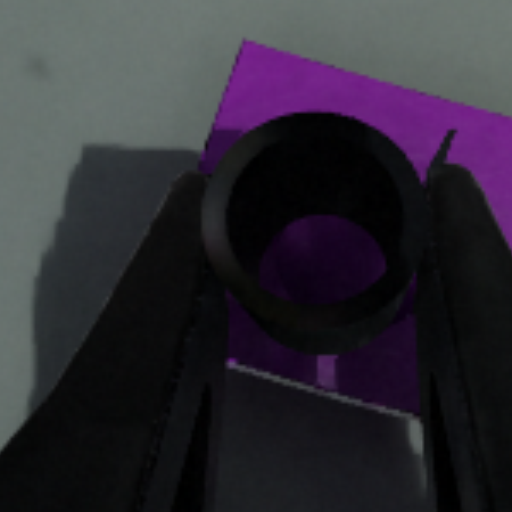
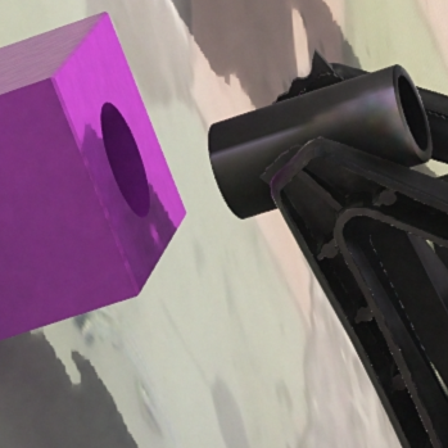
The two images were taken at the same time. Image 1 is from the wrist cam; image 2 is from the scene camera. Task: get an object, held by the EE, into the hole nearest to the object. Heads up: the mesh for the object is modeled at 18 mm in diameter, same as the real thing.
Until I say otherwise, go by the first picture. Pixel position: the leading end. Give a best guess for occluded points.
(323, 276)

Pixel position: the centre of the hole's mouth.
(359, 246)

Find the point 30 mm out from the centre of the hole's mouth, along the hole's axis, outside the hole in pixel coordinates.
(378, 203)

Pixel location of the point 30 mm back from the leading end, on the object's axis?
(316, 229)

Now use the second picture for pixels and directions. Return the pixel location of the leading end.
(227, 171)

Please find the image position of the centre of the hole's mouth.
(125, 159)

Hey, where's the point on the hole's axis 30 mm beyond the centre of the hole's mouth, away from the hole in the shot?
(279, 108)

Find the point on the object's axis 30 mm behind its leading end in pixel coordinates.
(383, 122)

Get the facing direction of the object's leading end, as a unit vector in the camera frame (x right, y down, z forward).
[-0.90, 0.29, 0.33]

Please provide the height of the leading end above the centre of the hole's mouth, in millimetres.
17.7 mm

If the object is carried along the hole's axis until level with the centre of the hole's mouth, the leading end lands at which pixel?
(136, 201)

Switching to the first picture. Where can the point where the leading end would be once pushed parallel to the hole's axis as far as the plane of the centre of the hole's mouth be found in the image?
(318, 292)

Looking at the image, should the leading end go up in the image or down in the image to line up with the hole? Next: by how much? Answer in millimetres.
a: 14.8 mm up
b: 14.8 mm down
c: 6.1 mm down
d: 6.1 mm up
d

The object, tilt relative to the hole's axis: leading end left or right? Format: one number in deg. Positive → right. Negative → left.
3

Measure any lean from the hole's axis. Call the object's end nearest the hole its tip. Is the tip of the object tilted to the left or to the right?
The tip is tilted to the right.

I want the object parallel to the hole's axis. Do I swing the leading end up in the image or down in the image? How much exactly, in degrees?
up, 1°

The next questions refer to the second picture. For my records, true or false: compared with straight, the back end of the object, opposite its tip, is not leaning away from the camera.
True
